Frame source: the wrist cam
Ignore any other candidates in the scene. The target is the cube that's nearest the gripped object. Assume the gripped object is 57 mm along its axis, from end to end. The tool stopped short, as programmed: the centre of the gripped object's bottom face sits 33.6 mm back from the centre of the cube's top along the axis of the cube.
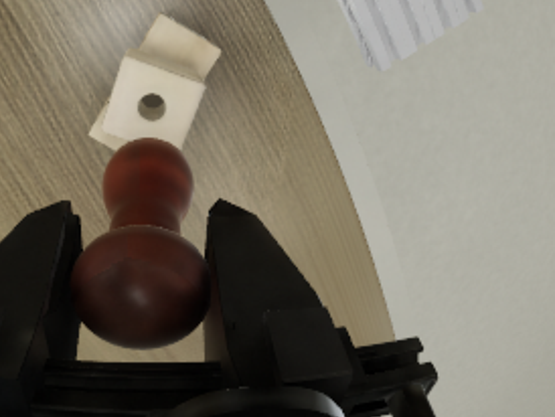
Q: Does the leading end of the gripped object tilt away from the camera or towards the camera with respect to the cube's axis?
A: Towards

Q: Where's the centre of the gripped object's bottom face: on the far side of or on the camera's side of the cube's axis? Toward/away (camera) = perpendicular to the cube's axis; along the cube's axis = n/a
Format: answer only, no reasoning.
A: Far side

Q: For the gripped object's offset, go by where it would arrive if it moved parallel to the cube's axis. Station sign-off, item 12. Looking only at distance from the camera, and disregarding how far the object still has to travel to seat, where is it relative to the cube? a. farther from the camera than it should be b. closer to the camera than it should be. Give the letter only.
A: a
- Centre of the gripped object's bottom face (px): x=148, y=174
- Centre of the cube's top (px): x=151, y=108
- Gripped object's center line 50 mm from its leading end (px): x=140, y=300
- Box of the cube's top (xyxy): [97, 54, 207, 159]
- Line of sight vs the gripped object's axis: 28.9°
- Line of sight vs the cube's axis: 14.1°
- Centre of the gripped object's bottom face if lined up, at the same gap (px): x=149, y=138
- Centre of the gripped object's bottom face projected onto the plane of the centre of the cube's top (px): x=151, y=138
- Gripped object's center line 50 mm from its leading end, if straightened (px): x=141, y=279
